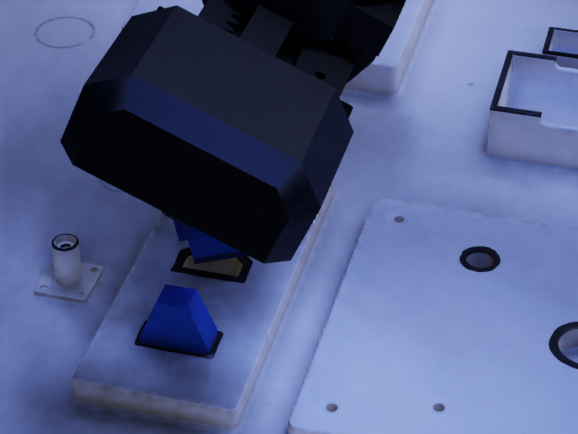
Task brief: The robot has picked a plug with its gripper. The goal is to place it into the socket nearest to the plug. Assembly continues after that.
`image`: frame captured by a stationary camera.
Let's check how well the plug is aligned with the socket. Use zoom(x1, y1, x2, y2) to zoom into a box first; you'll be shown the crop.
zoom(160, 180, 290, 310)
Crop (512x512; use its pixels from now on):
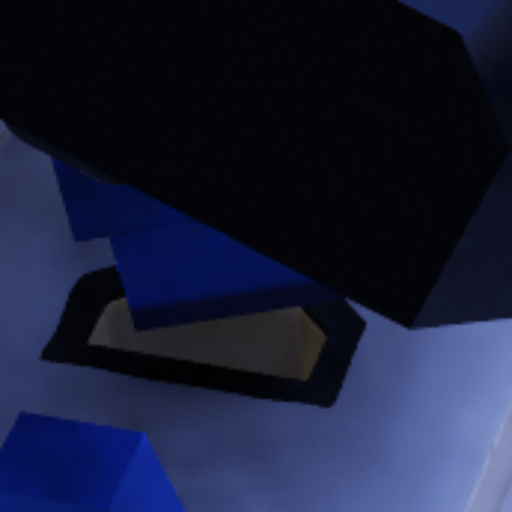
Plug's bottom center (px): (243, 287)
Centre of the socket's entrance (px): (214, 326)
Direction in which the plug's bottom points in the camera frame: [0.20, 0.82, 0.53]
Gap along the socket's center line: 5 mm
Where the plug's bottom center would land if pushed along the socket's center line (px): (244, 338)
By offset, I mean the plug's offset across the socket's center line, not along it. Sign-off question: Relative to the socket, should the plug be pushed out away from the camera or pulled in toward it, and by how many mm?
Out away from the camera, 2 mm
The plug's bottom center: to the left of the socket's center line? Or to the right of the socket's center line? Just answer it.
Right
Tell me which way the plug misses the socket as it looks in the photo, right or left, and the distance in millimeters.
Right, 2 millimeters
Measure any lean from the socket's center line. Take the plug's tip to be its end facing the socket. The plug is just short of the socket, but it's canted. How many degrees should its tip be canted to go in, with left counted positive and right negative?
+11°
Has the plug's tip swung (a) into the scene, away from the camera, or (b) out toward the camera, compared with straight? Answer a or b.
b
